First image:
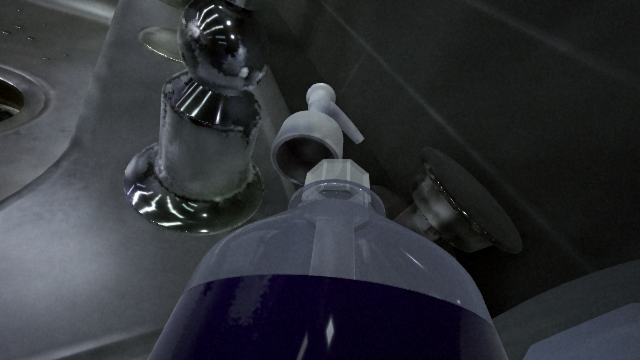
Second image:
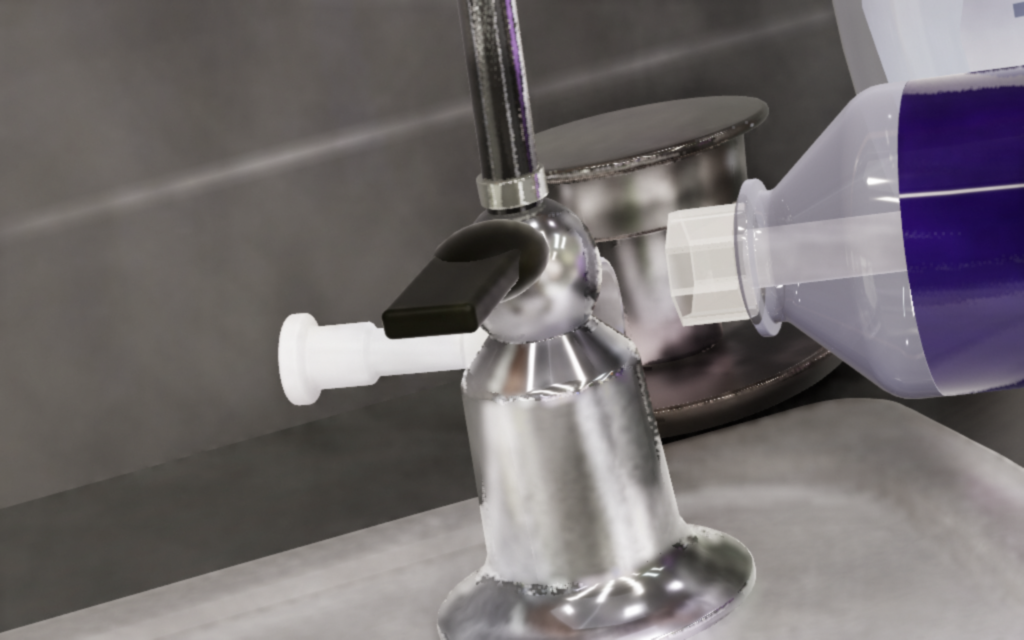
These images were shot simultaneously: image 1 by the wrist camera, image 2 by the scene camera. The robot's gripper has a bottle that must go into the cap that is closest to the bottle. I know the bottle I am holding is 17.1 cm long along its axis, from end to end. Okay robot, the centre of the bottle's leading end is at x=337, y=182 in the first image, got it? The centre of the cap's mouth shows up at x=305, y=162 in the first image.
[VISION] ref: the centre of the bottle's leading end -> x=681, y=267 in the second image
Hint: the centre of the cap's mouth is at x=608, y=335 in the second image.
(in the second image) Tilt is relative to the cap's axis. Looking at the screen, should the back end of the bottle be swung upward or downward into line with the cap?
downward

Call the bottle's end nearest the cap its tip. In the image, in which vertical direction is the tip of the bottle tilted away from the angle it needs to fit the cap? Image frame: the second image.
Down

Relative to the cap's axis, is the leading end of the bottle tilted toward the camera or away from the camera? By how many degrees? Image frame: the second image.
away, 1°

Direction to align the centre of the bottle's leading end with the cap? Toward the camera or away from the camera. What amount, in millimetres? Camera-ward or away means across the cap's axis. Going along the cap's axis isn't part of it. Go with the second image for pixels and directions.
toward, 6.5 mm

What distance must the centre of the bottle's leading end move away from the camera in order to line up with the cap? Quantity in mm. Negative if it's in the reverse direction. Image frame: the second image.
-6.5

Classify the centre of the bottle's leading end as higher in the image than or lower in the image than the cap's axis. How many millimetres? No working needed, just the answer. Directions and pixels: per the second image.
higher, 9.5 mm
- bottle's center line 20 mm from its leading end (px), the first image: x=333, y=243
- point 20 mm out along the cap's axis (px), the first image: x=293, y=209
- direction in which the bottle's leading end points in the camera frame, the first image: [0.10, -0.67, 0.74]
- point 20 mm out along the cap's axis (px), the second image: x=737, y=327
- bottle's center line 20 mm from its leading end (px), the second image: x=809, y=253
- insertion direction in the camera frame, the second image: [-0.96, 0.06, 0.27]
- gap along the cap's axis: 10.5 mm
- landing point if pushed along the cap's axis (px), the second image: x=614, y=272
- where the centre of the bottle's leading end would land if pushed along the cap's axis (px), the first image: x=339, y=159
